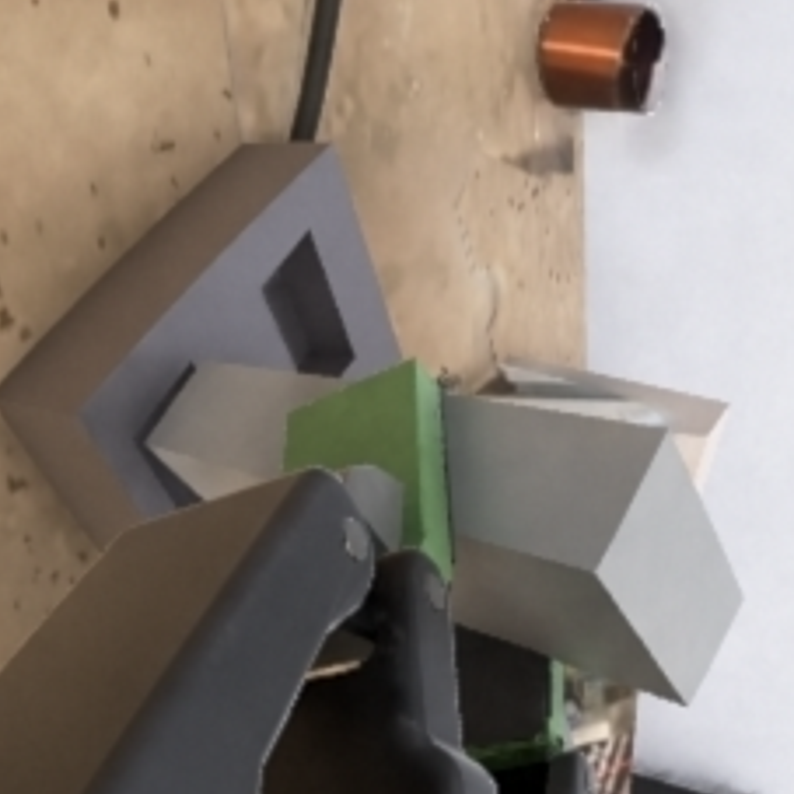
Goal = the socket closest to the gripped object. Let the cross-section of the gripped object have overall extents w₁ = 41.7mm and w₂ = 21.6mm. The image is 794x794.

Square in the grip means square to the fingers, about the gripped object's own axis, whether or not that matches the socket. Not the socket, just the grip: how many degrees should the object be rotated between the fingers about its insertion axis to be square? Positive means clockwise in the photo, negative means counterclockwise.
3°
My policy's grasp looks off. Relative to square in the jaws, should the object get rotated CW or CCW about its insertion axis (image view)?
CW
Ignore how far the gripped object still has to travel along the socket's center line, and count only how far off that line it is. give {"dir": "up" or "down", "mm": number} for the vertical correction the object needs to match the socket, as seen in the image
{"dir": "down", "mm": 2.4}
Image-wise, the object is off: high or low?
High
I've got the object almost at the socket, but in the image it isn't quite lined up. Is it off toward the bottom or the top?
top
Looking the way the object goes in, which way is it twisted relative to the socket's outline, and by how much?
Counterclockwise, 8°
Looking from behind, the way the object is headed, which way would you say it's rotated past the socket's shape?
Counterclockwise.
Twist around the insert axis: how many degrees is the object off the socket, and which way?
8°, counterclockwise
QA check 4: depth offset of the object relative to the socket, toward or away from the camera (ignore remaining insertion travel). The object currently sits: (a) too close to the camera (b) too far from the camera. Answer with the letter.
a
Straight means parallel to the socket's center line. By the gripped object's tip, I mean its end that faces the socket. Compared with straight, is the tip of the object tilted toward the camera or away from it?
The tip is tilted 17° away from the camera.
